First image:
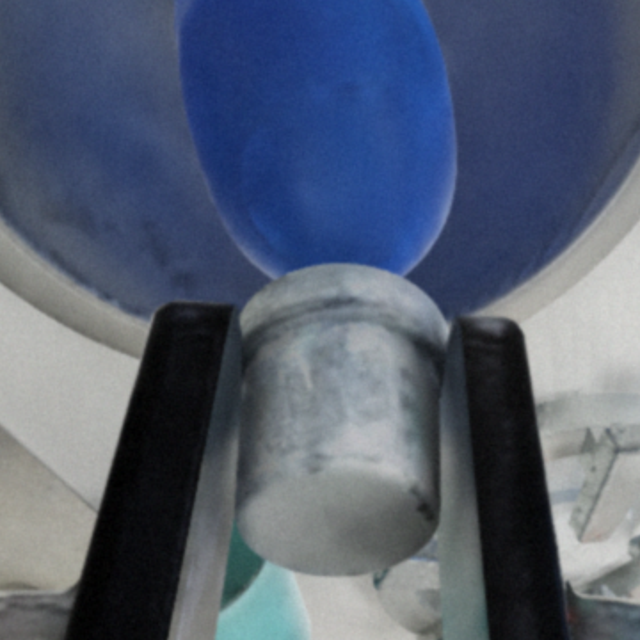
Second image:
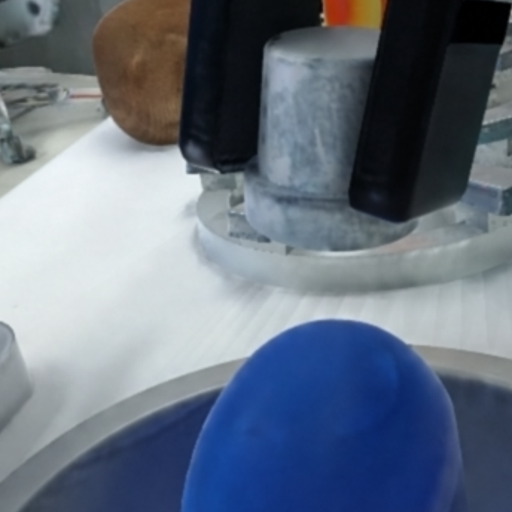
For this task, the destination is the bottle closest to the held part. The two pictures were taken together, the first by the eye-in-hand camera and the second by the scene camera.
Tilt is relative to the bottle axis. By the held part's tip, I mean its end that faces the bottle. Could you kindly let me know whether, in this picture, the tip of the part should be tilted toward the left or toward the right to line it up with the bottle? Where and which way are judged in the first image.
The tip should be tilted toward the left.

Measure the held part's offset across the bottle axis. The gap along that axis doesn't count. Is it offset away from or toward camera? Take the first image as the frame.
Away

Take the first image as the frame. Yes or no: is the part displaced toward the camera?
No

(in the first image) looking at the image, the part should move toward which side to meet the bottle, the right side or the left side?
the right side
